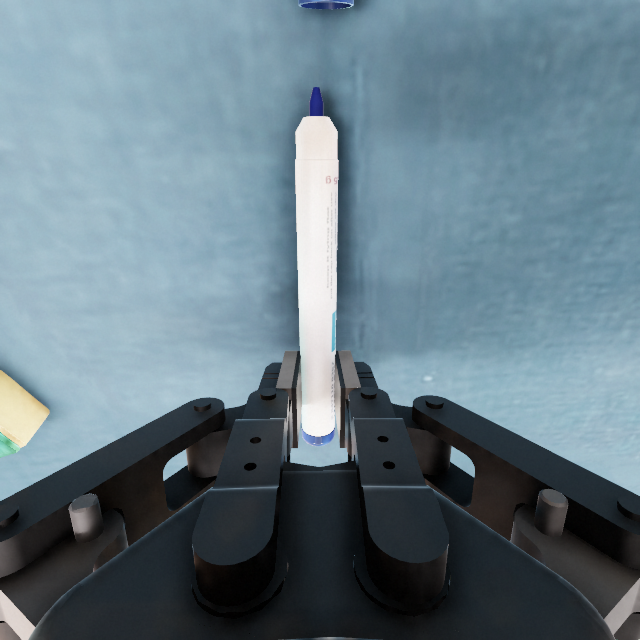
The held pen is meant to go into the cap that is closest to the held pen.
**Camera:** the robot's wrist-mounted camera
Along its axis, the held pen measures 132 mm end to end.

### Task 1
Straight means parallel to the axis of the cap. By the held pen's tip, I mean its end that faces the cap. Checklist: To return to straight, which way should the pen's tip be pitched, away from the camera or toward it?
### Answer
The tip should be pitched 10° toward the camera.
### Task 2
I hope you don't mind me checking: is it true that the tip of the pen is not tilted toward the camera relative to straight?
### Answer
Yes
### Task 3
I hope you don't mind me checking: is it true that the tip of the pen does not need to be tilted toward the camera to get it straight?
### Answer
No
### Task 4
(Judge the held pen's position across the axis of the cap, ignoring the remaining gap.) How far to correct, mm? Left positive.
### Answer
-2.7 mm
